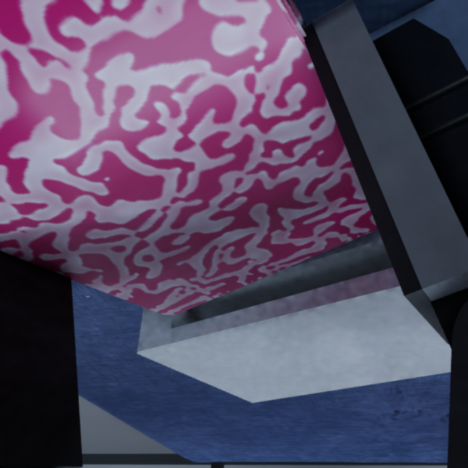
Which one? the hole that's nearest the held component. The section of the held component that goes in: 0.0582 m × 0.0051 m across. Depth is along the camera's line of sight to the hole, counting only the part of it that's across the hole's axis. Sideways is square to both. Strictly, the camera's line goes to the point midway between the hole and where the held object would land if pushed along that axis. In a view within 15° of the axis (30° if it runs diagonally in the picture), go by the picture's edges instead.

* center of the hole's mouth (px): (271, 287)
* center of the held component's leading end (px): (279, 262)
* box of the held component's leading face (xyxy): [171, 199, 409, 316]
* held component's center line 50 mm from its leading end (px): (130, 152)
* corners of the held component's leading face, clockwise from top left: (171, 297), (400, 199), (409, 219), (174, 316)
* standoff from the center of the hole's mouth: 4.6 mm
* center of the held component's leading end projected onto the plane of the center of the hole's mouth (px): (290, 271)
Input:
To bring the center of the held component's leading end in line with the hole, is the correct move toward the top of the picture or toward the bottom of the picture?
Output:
down
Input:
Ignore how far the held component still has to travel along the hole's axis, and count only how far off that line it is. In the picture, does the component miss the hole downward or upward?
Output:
It misses upward in the picture.
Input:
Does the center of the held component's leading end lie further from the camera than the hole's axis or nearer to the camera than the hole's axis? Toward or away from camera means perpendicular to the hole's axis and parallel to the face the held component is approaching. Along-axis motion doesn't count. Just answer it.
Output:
nearer
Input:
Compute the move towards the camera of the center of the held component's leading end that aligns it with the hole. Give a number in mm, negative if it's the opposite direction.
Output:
-1.9
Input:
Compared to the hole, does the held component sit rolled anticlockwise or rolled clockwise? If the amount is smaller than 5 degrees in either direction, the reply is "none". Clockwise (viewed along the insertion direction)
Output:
anticlockwise
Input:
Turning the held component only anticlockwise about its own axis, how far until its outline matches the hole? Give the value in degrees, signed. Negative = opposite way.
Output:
-10.2
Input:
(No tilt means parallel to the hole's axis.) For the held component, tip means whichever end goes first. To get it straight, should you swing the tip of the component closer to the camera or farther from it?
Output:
closer
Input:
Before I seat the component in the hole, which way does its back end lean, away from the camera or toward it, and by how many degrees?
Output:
Toward the camera, by 12.1 degrees.
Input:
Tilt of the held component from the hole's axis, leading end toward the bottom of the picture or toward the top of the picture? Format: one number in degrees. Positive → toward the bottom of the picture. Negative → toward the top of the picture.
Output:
-0.9
